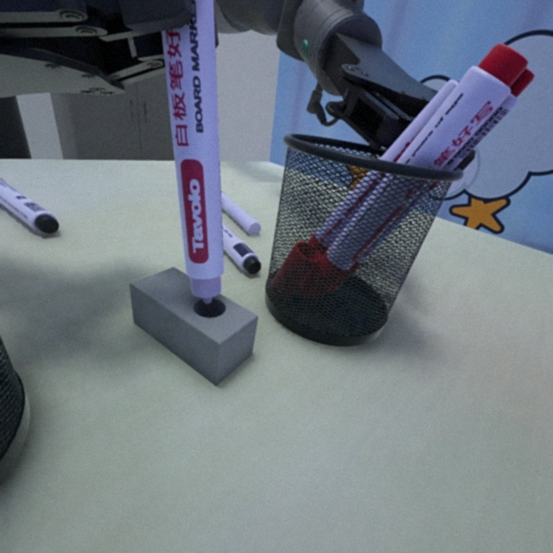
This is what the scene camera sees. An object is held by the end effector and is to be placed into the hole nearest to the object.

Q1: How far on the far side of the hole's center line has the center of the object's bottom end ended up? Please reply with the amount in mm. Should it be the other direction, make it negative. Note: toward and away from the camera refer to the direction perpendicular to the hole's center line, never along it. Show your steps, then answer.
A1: Leading end at (207, 303), hole at (209, 307)
Gap along the axis ≈ 1.4 mm
Pushed straight in, it lands at (207, 305)
Its miss has a component of 1.9 px away from the camera
Scale that way ≈ 1.27 px/mm
Offset = 1.9 / 1.27 = 1.5 mm
Final answer: 1.5
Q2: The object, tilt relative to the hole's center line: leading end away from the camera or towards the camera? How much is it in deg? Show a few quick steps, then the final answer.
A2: If it were straight, the object would be seen about 53° from end-on
It's seen about 61° from end-on
Its rear end leans 61 - 53 = 8° away from the camera, so its leading end points towards the camera
Final answer: Towards, 8°
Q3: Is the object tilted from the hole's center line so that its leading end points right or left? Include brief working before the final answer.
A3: Leading end at (207, 303)
50 mm back along its center line: (200, 196)
If it were straight, that would be at (212, 200)
The difference has a component of 13.3 px left
At about 2.58 px/mm, that's 13.3 / 2.58 = 5.2 mm
Its rear end leans asin(5.2 / 50) = 6° that way, so its leading end points right
Final answer: Right
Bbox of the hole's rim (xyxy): [193, 298, 225, 317]
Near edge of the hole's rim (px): (209, 317)
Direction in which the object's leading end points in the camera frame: [-0.04, 0.91, 0.41]
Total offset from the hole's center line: 1.9 mm
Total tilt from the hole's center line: 9°
